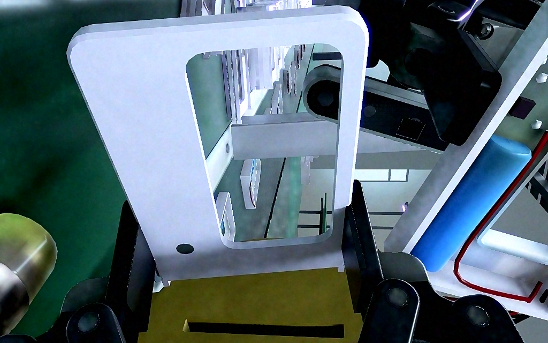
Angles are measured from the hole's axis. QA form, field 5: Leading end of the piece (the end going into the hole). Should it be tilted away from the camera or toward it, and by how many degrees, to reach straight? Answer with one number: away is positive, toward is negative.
-9°

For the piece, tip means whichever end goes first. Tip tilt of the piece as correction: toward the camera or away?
As correction, the tip should be tilted 9° toward the camera.

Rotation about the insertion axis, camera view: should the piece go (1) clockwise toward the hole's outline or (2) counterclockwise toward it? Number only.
1

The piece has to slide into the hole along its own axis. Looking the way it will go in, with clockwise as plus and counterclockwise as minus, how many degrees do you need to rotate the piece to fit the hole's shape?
+9°
